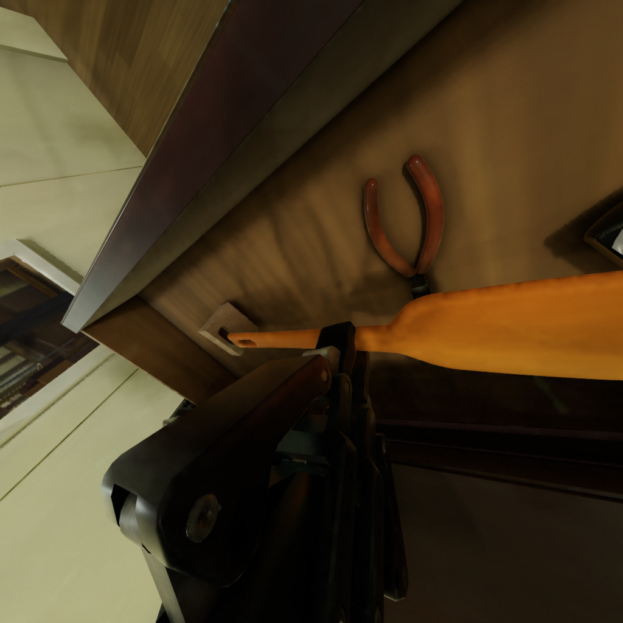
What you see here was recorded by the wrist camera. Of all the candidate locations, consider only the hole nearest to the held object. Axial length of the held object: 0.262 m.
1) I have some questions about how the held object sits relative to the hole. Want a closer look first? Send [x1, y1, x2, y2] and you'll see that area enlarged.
[190, 290, 300, 400]
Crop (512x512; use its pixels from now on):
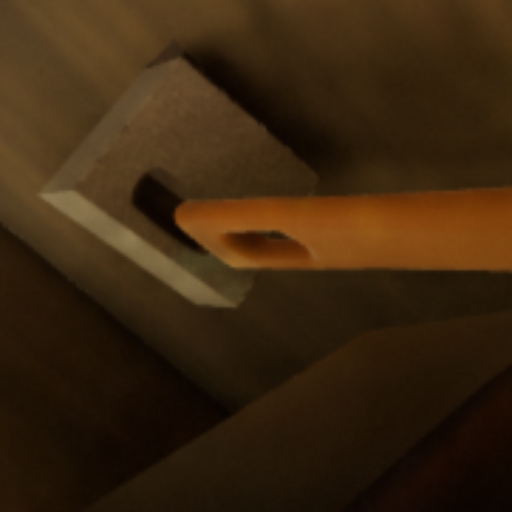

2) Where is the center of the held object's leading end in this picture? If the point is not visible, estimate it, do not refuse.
(208, 235)

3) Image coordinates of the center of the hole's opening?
(181, 212)

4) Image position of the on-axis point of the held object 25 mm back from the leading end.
(266, 236)

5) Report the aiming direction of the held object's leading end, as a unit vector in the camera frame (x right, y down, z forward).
[-0.77, 0.09, 0.64]

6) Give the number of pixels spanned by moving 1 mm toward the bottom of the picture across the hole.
3.8

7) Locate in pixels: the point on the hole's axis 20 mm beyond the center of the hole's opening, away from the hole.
(215, 210)

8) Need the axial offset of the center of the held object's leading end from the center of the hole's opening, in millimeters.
26.4

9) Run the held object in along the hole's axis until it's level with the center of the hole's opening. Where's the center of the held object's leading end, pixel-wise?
(162, 237)

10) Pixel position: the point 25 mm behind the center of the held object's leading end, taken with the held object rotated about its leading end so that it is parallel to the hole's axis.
(259, 234)

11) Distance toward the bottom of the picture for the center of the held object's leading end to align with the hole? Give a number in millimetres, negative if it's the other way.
-6.1

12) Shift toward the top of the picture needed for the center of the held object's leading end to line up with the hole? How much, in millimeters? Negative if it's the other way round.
6.1

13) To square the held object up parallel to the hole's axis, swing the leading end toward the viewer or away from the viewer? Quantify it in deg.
3.6 degrees away

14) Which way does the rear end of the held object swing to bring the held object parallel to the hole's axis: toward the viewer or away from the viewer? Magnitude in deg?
3.6 degrees toward

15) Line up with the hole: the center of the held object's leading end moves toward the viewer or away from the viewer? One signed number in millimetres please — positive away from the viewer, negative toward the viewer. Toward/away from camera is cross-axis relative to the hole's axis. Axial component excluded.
5.0

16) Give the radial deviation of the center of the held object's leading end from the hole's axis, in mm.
7.9
